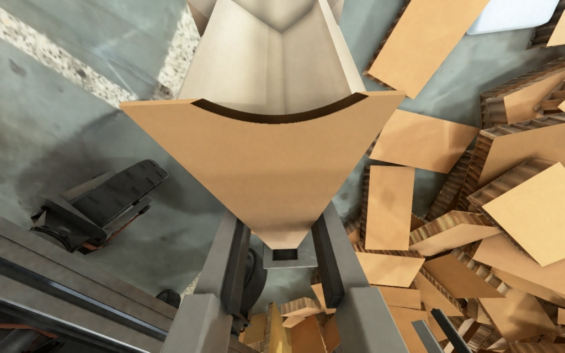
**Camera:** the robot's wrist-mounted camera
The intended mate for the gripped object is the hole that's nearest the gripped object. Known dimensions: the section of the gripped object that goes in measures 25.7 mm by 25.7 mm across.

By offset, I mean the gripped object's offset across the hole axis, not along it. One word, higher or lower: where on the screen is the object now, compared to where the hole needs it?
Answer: higher

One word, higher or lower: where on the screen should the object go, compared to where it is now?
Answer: lower

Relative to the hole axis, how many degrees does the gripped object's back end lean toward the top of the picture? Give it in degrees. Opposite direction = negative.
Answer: -4

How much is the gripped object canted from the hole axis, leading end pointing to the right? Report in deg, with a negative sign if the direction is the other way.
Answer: 0

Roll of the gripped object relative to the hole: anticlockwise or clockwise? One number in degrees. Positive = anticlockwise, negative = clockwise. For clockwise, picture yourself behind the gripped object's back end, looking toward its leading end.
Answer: 0

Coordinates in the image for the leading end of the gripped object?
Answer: (283,235)

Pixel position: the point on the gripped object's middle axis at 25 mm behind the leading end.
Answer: (283,232)

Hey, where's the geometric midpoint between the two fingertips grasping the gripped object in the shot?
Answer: (280,190)

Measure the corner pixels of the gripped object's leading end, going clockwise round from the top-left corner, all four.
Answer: (271,224), (294,223), (296,248), (271,249)

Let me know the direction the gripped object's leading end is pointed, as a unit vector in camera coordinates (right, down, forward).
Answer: [0.02, 0.47, 0.88]

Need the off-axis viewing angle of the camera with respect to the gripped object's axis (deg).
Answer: 8°

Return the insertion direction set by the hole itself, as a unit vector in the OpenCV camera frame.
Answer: [0.02, 0.53, 0.85]

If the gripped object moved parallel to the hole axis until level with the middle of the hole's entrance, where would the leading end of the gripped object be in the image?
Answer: (283,236)
